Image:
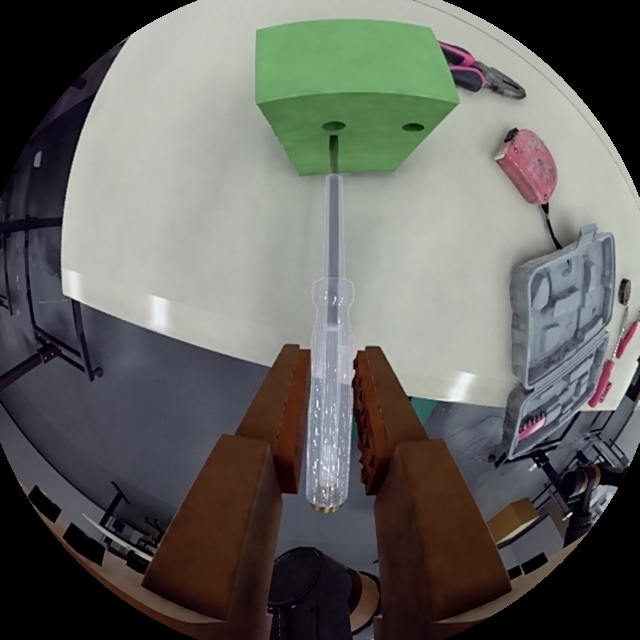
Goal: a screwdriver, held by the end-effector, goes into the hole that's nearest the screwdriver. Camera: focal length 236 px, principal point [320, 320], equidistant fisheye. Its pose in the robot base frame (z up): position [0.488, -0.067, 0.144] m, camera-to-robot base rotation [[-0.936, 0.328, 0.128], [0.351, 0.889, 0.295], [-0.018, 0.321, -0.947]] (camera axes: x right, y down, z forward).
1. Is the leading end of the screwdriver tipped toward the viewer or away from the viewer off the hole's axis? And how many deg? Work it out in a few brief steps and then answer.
If it were straight, the screwdriver would be seen about 64° from end-on
It's seen about 41° from end-on
Its back end leans 64 - 41 = 23° toward the viewer, so its leading end points away from the viewer
Final answer: away, 23°
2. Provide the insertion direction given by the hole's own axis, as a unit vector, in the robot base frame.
[-0.27, -0.96, 0.00]
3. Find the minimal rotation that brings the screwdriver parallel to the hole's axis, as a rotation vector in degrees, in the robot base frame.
[-22, 6, 6]
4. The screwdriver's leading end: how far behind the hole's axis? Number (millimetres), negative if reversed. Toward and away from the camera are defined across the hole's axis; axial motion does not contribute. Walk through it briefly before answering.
Leading end at [333, 135], hole at [333, 126]
Gap along the axis ≈ 1.7 mm
Pushed straight in, it lands at [333, 131]
Its miss has a component of 5.5 px away from the viewer
Scale that way ≈ 1.1 px/mm
Offset = 5.5 / 1.1 = 5.0 mm
Final answer: +5.0
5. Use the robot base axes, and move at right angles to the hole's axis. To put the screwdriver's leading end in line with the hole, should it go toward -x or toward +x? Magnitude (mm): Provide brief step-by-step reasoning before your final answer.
Move to the right ≈ 0.4 mm, along [-0.96, 0.27, 0.08]
Move away from the viewer ≈ -5.0 mm, along [-0.08, 0.02, -1.00]
x: 0.4 × -0.96 + -5.0 × -0.08 = 0.0 mm
Final answer: 0.0 mm
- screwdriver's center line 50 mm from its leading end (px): [333, 249]
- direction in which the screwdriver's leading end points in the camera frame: [0.02, -1.00, 0.07]
